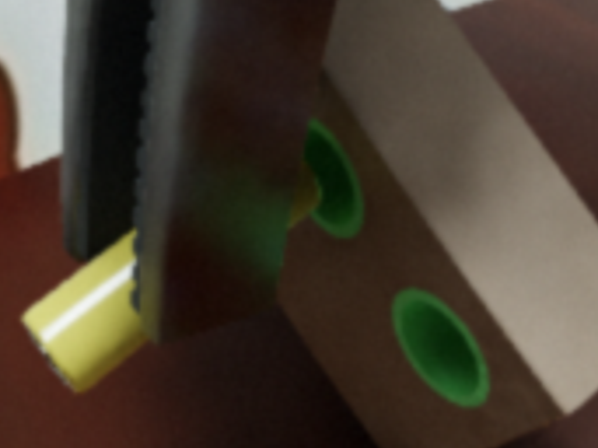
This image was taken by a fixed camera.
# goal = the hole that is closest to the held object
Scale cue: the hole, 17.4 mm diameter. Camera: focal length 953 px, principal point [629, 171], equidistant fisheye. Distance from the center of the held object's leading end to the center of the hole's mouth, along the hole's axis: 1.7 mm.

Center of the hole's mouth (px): [320, 176]
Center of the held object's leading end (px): [300, 163]
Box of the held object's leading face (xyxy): [275, 128, 327, 197]
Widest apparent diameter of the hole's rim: 109 px
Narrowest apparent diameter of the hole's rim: 51 px
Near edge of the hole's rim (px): [344, 165]
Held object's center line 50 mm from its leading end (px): [48, 358]
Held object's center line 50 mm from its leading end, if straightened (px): [23, 310]
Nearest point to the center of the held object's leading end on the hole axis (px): [312, 181]
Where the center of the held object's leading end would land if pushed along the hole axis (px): [309, 159]
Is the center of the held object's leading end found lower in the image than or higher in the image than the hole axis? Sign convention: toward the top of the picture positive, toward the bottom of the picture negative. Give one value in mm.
3
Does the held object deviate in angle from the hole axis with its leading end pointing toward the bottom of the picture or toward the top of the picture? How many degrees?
Up, 9°
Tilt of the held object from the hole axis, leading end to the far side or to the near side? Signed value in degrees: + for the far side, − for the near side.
-6
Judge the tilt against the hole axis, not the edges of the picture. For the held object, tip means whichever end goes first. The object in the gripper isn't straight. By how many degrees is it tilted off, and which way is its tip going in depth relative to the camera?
6°, tip toward the camera
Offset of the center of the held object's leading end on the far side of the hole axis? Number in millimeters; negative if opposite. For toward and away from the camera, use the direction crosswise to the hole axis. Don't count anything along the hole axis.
1
